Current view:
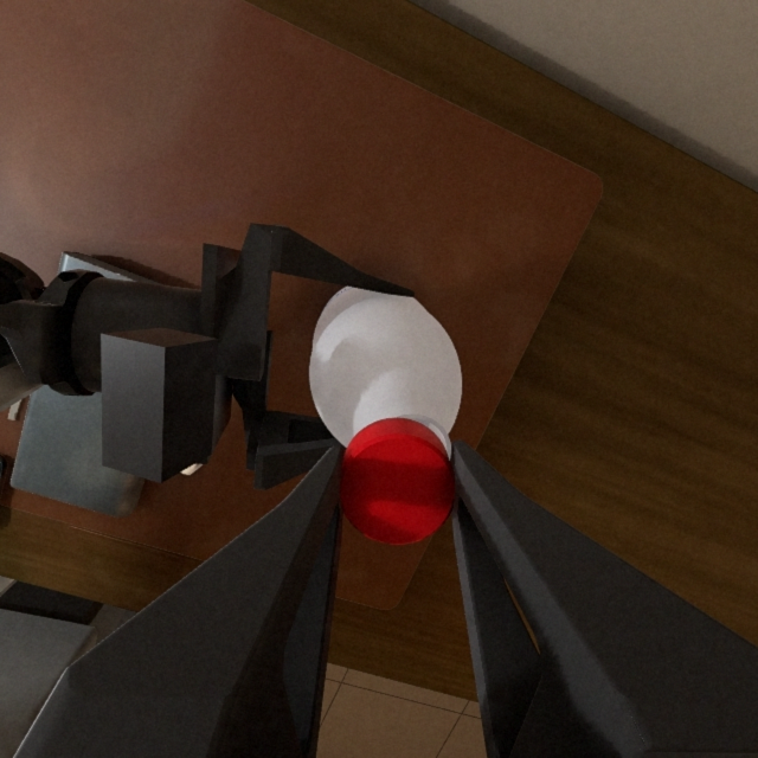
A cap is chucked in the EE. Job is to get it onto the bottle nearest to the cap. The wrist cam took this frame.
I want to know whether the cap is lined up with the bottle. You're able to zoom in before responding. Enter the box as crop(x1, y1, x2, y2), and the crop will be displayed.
crop(260, 350, 450, 540)
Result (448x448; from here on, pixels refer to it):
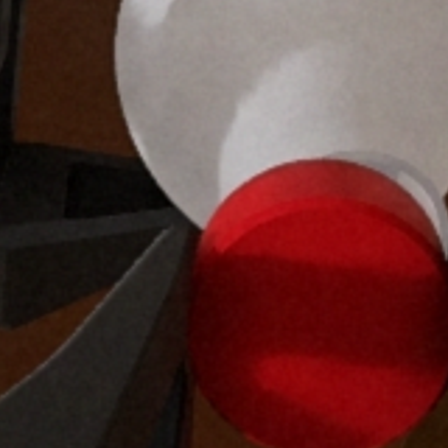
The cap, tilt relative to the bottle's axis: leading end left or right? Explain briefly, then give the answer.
Leading end at (319, 279)
10 mm back along its center line: (322, 313)
If it were straight, that would be at (329, 319)
The difference has a component of 5.2 px left
At about 8.82 px/mm, that's 5.2 / 8.82 = 0.6 mm
Its rear end leans asin(0.6 / 10) = 3° that way, so its leading end points right
Final answer: Right
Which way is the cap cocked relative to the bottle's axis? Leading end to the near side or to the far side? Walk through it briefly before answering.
Leading end at (319, 279)
10 mm back along its center line: (322, 313)
If it were straight, that would be at (329, 319)
The difference has a component of 7.2 px to the near side
At about 7.93 px/mm, that's 7.2 / 7.93 = 0.9 mm
Its rear end leans asin(0.9 / 10) = 5° that way, so its leading end points to the far side
Final answer: Far side
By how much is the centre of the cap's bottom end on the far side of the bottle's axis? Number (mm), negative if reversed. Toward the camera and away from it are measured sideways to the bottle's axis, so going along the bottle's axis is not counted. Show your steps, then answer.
Leading end at (319, 279), bottle at (353, 243)
Gap along the axis ≈ 2.2 mm
Pushed straight on, it lands at (317, 271)
Its miss has a component of 17.3 px to the far side
Scale that way ≈ 7.31 px/mm
Offset = 17.3 / 7.31 = 2.4 mm
Final answer: +2.4
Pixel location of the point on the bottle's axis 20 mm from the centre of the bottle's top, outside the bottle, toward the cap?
(380, 323)
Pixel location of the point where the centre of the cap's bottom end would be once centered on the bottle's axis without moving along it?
(356, 250)
